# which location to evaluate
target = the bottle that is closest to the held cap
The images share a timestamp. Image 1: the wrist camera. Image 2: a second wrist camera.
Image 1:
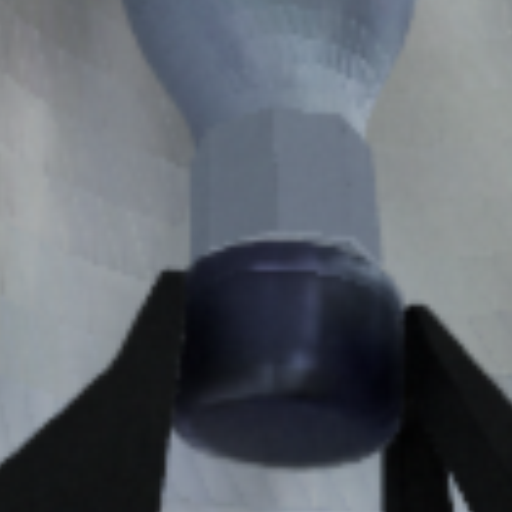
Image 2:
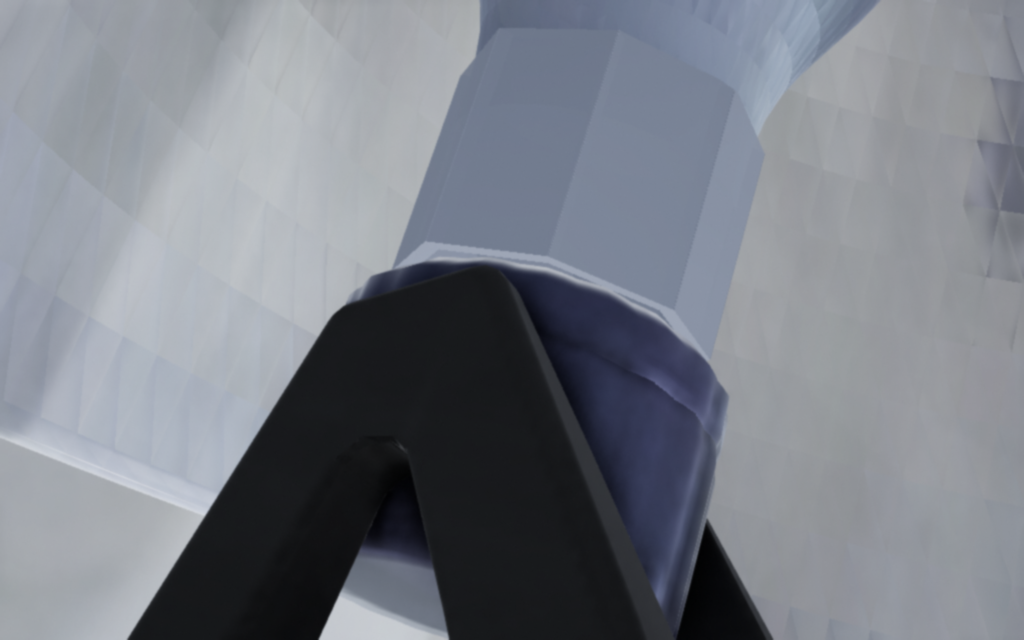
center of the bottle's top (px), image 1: (287, 271)
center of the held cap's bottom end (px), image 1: (289, 290)
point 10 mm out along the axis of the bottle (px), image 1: (290, 332)
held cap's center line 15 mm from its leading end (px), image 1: (283, 379)
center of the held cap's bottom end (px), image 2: (540, 348)
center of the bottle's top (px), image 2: (549, 315)
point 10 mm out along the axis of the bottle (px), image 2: (517, 420)
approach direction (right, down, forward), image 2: [0.29, -0.92, 0.28]
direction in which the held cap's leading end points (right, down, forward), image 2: [0.28, -0.86, 0.42]
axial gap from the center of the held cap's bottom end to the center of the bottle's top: 3 mm
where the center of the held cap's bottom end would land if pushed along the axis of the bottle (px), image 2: (550, 316)
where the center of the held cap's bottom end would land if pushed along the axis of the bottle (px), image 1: (288, 271)
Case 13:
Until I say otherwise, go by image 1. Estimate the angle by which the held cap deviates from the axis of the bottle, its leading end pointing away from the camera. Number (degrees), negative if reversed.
6.8
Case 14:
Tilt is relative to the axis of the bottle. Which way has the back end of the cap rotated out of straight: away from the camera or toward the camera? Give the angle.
Toward the camera, 6.8°
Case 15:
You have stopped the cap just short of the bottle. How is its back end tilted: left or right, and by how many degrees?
Left, 5.7°
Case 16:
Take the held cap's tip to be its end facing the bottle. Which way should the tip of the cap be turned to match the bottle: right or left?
Left
